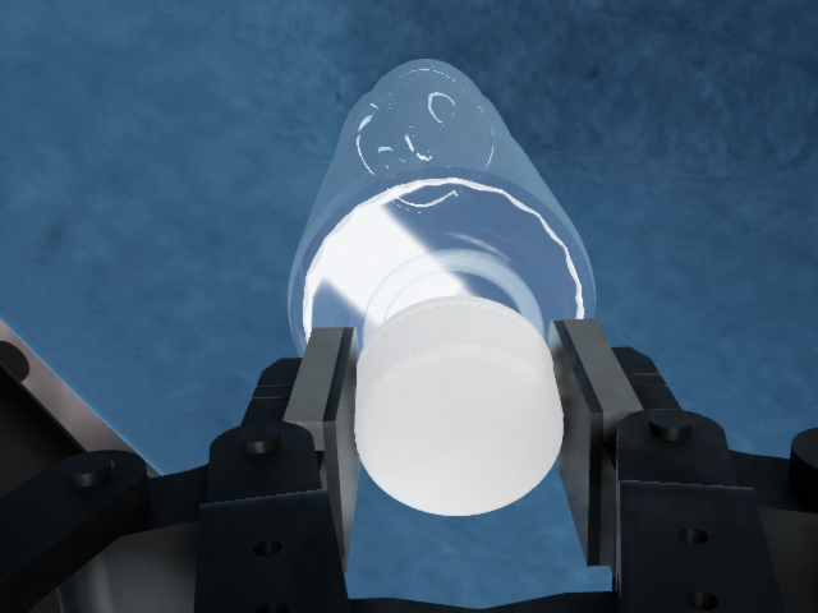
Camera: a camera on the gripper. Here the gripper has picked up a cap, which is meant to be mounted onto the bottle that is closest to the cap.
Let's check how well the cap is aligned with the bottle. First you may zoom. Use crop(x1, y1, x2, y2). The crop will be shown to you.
crop(250, 130, 660, 540)
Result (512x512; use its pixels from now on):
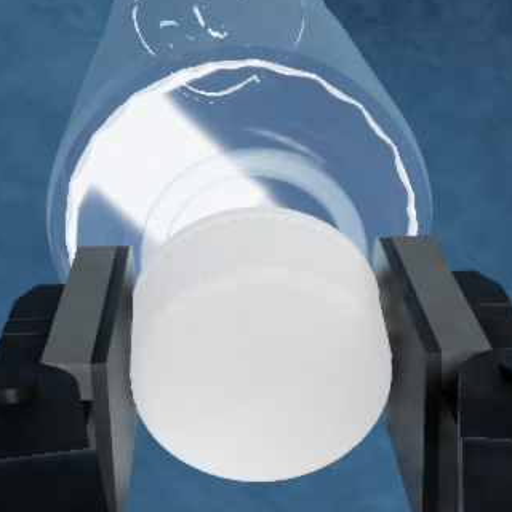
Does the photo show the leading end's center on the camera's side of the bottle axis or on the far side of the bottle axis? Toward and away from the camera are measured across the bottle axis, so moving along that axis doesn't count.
far side
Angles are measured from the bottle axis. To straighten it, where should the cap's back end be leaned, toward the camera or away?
It should be leaned toward the camera.
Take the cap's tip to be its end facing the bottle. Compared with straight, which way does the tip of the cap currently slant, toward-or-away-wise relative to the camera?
Toward the camera
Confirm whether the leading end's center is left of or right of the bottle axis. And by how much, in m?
left, 0.0005 m
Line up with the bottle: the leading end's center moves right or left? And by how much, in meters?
right, 0.0005 m
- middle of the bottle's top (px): (253, 264)
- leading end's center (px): (255, 315)
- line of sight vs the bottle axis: 21°
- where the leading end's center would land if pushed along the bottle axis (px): (251, 278)
